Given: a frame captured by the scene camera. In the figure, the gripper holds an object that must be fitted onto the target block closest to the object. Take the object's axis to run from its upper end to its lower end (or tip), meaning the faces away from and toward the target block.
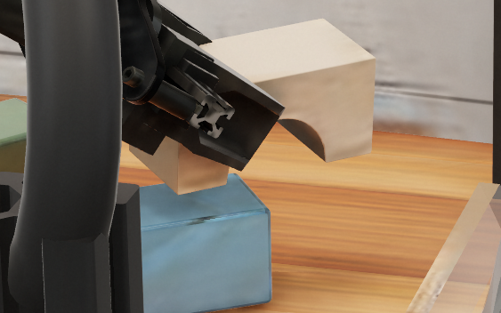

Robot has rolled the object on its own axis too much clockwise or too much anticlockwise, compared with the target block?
anticlockwise
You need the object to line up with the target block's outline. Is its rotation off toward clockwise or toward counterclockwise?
It's off toward counterclockwise.
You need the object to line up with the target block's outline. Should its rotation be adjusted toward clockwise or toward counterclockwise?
It should be adjusted toward clockwise.
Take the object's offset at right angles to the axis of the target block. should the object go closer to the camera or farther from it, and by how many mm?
closer to the camera, 9.1 mm
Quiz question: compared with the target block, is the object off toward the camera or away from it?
Away from it
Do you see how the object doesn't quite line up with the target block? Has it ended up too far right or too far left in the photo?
It's ended up too far right.
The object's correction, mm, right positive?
-28.1 mm
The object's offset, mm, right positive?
28.1 mm
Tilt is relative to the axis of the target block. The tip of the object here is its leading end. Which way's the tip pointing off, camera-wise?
Away from the camera.
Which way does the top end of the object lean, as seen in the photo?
Right
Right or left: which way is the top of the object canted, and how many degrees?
Right, 3 degrees
